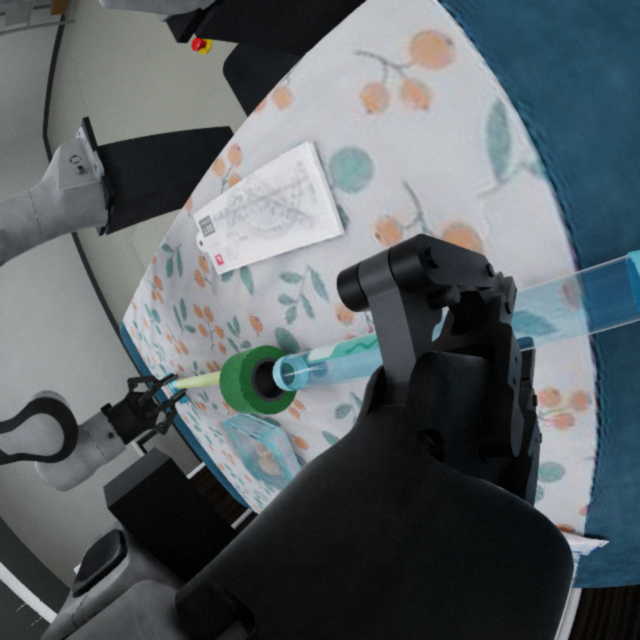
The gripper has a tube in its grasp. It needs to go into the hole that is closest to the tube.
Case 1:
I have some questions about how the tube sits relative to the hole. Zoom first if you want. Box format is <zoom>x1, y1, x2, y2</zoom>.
<zoom>190, 290, 360, 460</zoom>
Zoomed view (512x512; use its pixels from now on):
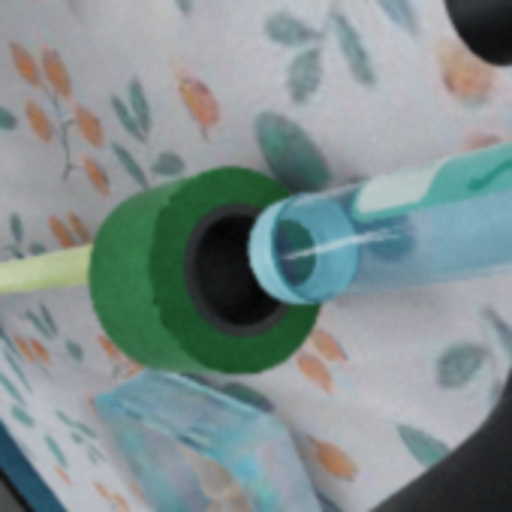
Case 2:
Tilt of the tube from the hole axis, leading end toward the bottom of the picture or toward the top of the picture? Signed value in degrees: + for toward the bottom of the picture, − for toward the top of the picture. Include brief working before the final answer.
Leading end at (289, 252)
50 mm back along its center line: (401, 231)
If it were straight, that would be at (402, 233)
The difference has a component of 2.5 px toward the top of the picture
At about 3.87 px/mm, that's 2.5 / 3.87 = 0.6 mm
Its back end leans asin(0.6 / 50) = 1° that way, so its leading end points toward the bottom of the picture
Answer: 1
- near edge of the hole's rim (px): (194, 277)
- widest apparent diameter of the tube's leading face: 101 px
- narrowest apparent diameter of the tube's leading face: 81 px
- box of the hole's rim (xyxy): [193, 214, 287, 325]
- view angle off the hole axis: 33°
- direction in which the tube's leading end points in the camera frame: [-0.66, 0.24, 0.72]
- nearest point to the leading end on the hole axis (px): (293, 262)
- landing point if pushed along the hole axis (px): (238, 261)
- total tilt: 1°
